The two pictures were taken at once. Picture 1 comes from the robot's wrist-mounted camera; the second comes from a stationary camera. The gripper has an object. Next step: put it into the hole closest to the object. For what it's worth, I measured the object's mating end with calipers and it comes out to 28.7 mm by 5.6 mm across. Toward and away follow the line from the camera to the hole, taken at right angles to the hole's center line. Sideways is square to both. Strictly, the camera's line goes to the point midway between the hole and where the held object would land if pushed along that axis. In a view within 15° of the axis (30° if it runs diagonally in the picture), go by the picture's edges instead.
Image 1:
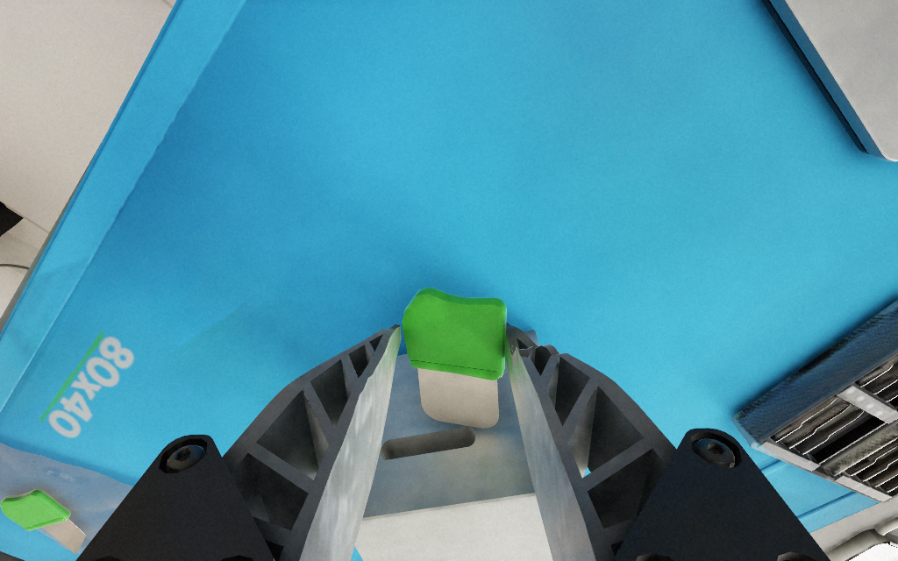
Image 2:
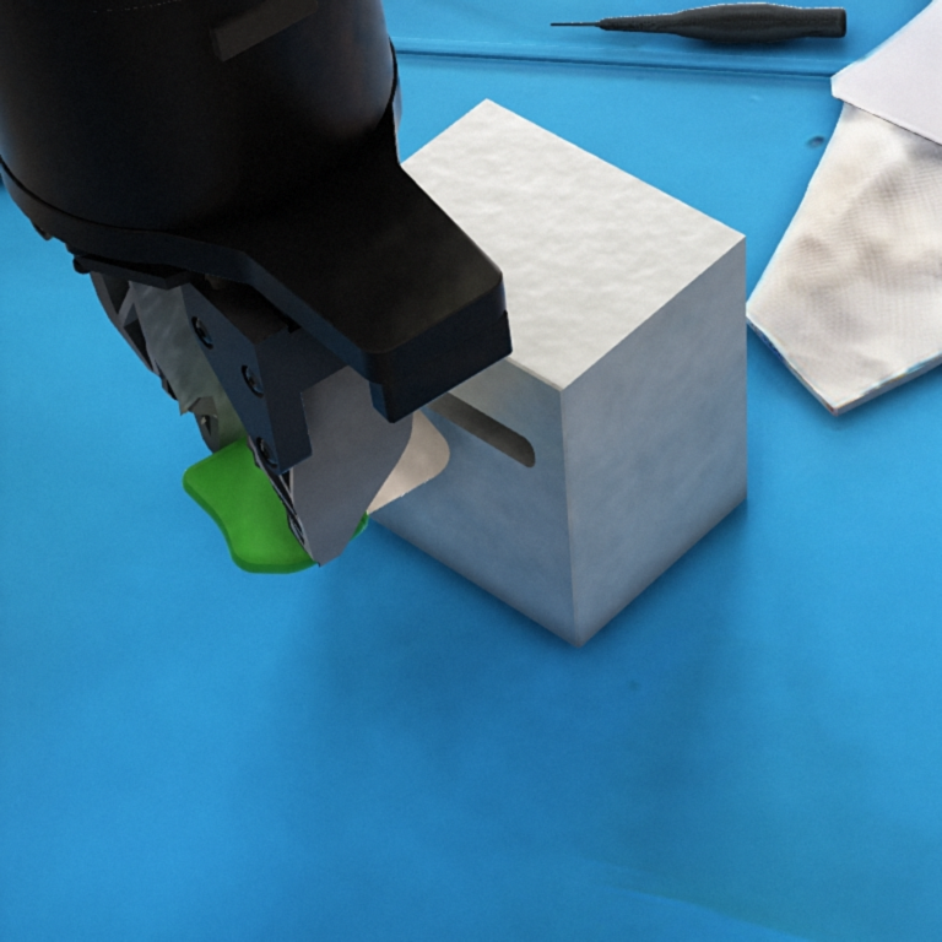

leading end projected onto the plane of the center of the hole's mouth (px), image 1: x=461, y=429
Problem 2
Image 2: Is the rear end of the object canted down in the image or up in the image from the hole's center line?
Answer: up
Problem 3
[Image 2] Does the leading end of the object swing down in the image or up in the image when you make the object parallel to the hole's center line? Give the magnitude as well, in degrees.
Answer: up, 8°
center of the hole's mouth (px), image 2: x=473, y=421
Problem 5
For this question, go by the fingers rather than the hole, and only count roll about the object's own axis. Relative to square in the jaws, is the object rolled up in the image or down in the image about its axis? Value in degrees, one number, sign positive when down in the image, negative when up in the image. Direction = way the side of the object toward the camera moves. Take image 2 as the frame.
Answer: 16
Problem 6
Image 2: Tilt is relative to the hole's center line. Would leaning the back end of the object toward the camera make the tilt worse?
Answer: No
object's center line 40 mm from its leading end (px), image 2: x=253, y=515
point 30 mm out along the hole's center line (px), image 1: x=399, y=370
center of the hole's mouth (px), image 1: x=427, y=443
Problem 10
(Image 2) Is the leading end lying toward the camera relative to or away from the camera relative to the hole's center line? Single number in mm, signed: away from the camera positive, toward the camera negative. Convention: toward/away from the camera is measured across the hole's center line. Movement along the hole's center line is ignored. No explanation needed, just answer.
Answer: 9.2
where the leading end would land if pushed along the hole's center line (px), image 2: x=431, y=406
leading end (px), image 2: x=423, y=413
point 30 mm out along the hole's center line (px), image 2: x=364, y=511
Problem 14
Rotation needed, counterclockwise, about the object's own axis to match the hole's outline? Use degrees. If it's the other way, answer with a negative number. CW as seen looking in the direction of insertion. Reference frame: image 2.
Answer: 16
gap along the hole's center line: 2.3 mm
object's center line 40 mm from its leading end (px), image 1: x=452, y=318
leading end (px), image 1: x=460, y=424
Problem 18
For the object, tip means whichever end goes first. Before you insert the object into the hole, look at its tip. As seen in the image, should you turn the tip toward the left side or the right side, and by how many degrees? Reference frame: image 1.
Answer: The right side, 9 degrees
